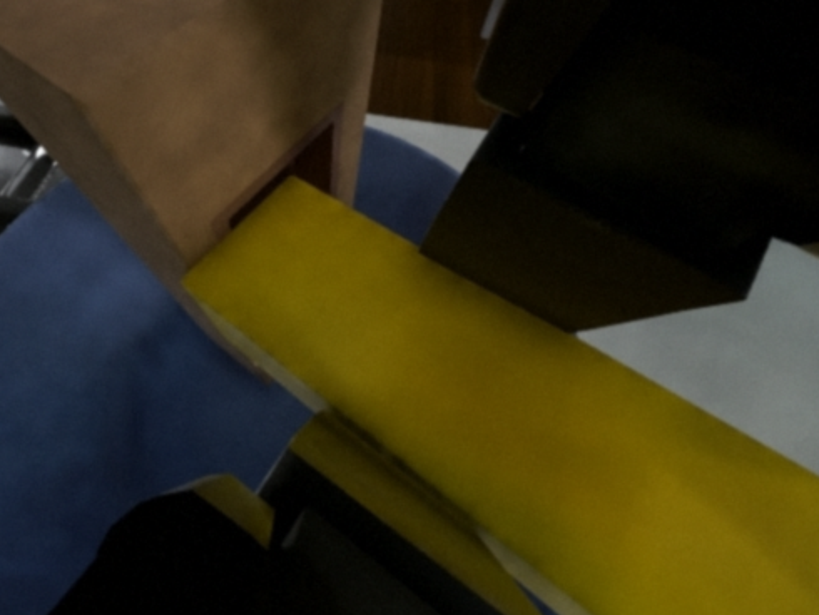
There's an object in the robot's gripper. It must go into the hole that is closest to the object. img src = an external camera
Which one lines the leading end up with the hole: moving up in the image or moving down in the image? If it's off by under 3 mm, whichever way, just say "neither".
Up
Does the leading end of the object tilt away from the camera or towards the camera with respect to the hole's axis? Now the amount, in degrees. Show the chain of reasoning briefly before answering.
If it were straight, the object would be seen about 66° from end-on
It's seen about 63° from end-on
Its tail end leans 66 - 63 = 3° towards the camera, so its leading end points away from the camera
So: Away, 3 deg
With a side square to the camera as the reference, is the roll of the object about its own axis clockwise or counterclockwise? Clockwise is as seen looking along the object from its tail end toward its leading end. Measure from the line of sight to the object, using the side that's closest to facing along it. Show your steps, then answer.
Across its leading end, its midline runs from (204, 313) to (298, 216)
Square to the camera, that would run from (212, 318) to (294, 206)
So it's rolled about 17° clockwise
So: Clockwise
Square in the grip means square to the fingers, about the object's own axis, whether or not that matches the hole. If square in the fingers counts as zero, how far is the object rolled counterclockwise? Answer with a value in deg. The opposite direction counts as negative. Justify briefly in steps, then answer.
Across its leading end, its midline runs from (204, 313) to (298, 216)
Square in the fingers, that would run from (210, 317) to (295, 209)
So it's rolled about 12° clockwise
So: -12
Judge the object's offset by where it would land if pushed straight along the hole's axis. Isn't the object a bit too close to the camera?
Yes
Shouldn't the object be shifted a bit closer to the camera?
No
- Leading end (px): (254, 261)
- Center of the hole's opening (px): (290, 212)
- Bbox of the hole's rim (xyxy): [227, 120, 334, 290]
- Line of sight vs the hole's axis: 66 deg
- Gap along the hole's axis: 1.5 mm
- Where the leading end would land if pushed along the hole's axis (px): (248, 257)
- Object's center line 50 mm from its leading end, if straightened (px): (499, 441)
